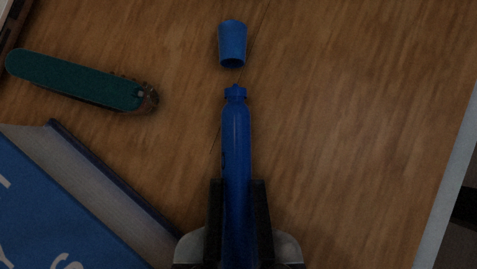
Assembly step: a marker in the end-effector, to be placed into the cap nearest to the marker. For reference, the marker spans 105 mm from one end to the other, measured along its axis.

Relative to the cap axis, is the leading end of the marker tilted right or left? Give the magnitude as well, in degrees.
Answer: 1.0° left
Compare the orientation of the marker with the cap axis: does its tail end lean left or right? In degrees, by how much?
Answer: 1.0° right
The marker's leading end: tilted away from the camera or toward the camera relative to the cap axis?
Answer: toward
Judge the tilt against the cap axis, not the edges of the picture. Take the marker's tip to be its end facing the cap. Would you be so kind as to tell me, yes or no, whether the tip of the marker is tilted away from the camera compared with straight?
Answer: No
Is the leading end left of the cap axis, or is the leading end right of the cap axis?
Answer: right
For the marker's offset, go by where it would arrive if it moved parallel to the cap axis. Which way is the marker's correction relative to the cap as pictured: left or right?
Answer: Left
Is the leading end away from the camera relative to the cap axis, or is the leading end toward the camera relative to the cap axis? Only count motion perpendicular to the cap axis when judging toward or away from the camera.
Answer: toward
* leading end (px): (235, 83)
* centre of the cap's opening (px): (232, 63)
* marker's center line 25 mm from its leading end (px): (235, 127)
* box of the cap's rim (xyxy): [220, 58, 243, 68]
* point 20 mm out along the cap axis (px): (232, 96)
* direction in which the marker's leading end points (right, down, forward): [-0.01, -1.00, -0.01]
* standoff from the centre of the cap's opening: 14.1 mm
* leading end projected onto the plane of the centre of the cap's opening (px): (235, 58)
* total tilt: 3.8°
